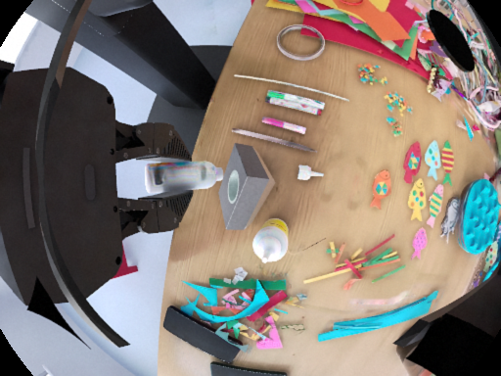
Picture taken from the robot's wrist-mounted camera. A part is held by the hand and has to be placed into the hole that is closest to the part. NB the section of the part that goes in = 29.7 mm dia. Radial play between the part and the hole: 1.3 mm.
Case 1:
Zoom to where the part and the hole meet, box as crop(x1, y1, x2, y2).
crop(120, 100, 260, 240)
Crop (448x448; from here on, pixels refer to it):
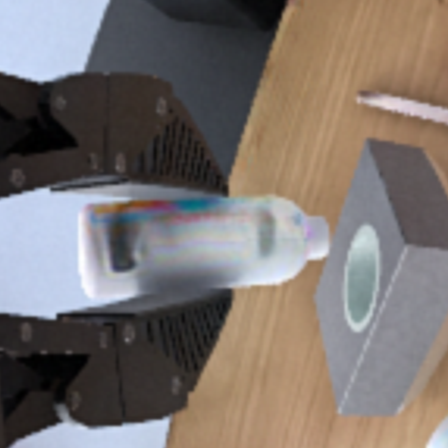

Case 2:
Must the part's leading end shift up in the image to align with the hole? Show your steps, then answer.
Leading end at (320, 237), hole at (360, 278)
Gap along the axis ≈ 12.7 mm
Pushed straight in, it lands at (353, 241)
Its miss has a component of 36.0 px up in the image
Scale that way ≈ 2.74 px/mm
Offset = 36.0 / 2.74 = 13.1 mm
So: No

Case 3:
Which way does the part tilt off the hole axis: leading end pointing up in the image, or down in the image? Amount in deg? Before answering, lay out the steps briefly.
Leading end at (320, 237)
50 mm back along its center line: (188, 244)
If it were straight, that would be at (185, 221)
The difference has a component of 23.0 px down in the image
At about 2.92 px/mm, that's 23.0 / 2.92 = 7.9 mm
Its rear end leans asin(7.9 / 50) = 9° that way, so its leading end points up in the image
So: Up, 9°

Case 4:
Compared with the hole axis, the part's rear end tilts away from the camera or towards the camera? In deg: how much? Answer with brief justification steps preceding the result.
If it were straight, the part would be seen about 75° from end-on
It's seen about 64° from end-on
Its rear end leans 75 - 64 = 11° towards the camera, so its leading end points away from the camera
So: Towards, 11°
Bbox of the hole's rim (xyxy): [346, 232, 376, 323]
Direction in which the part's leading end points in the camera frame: [0.83, -0.08, 0.56]
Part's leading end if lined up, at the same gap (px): (326, 274)
